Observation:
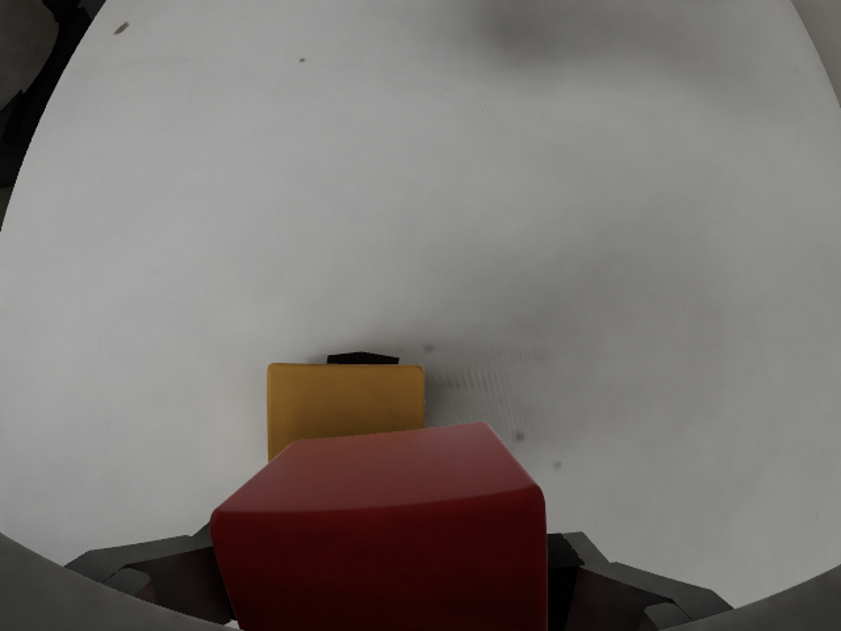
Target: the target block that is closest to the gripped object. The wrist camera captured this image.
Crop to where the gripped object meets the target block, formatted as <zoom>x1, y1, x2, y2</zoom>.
<zoom>120, 171, 580, 631</zoom>
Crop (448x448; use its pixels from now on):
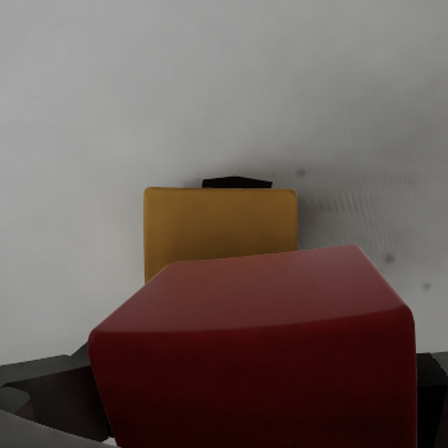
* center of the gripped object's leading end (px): [274, 342]
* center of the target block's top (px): [221, 266]
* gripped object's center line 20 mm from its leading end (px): [270, 382]
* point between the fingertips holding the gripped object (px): [273, 377]
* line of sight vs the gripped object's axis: 25°
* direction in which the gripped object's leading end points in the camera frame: [-0.01, 0.04, 1.00]

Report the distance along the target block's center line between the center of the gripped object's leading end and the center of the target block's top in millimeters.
Unclear from nearly end-on: probably 18 to 31 mm. A look from the side would settle it.
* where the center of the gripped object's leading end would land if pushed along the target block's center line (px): [263, 315]
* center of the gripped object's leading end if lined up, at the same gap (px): [222, 283]

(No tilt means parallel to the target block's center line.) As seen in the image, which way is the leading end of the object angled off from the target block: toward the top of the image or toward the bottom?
top

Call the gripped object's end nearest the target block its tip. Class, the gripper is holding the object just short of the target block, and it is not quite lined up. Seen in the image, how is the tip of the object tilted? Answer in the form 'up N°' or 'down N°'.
up 5°

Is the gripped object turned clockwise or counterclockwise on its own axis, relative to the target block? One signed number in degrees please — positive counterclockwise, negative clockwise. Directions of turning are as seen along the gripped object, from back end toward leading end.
+7

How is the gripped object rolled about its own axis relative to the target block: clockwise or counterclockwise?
counterclockwise

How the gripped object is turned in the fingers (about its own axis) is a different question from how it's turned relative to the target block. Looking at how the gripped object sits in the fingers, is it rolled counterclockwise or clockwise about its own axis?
counterclockwise

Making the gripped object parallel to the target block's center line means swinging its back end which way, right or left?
right

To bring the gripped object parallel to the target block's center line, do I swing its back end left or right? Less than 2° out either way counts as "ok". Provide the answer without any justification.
right

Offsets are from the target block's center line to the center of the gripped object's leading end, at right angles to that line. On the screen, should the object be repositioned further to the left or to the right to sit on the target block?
It should be repositioned further to the left.

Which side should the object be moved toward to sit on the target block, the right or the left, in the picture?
left

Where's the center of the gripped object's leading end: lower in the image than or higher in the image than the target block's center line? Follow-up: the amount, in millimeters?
16 mm lower

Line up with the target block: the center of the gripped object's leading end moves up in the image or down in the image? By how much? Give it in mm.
16 mm up
